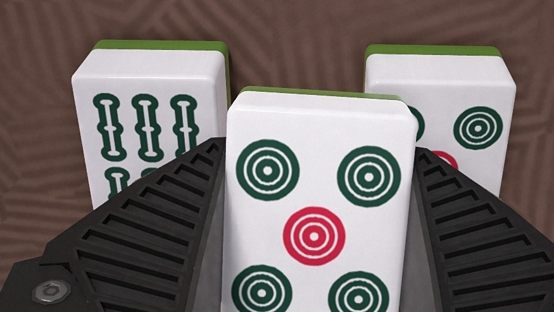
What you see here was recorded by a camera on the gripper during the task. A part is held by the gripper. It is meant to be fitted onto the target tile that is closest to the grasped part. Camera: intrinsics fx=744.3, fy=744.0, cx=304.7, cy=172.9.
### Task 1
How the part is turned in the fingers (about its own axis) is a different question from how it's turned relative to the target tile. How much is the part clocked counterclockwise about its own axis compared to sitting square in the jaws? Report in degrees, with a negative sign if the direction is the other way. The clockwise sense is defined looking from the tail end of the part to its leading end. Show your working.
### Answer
Across its leading end, its midline runs from (236, 193) to (395, 204)
Square in the fingers, that would run from (236, 194) to (395, 203)
So it's rolled about 1° clockwise
Final answer: -1

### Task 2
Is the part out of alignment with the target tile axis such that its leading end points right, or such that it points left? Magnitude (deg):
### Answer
left, 3°

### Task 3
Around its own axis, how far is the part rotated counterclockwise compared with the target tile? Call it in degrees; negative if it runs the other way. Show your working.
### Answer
Across its leading end, its midline runs from (236, 193) to (395, 204)
Matched to the target tile, that would run from (236, 197) to (395, 200)
So it's rolled about 3° clockwise
Final answer: -3

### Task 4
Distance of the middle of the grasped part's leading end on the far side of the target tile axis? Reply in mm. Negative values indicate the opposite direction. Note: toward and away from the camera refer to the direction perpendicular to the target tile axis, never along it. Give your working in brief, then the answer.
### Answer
Leading end at (315, 198), target tile at (434, 171)
Gap along the axis ≈ 23.5 mm
Pushed straight on, it lands at (317, 148)
Its miss has a component of 33.2 px to the near side
Scale that way ≈ 3.42 px/mm
Offset = 33.2 / 3.42 = 9.7 mm
Final answer: -9.7

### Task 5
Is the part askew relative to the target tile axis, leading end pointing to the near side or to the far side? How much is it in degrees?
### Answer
far side, 15°

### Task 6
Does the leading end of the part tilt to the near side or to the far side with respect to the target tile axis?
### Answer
far side
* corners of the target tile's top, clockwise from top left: (368, 79), (519, 82), (491, 251), (359, 248)
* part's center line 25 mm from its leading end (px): (314, 236)
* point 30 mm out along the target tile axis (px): (449, 240)
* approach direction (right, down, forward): [0.04, -0.51, 0.86]
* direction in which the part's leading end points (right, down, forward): [0.02, -0.26, 0.97]
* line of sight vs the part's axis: 17°
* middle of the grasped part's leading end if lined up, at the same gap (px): (445, 223)
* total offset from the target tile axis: 30.3 mm
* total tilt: 16°
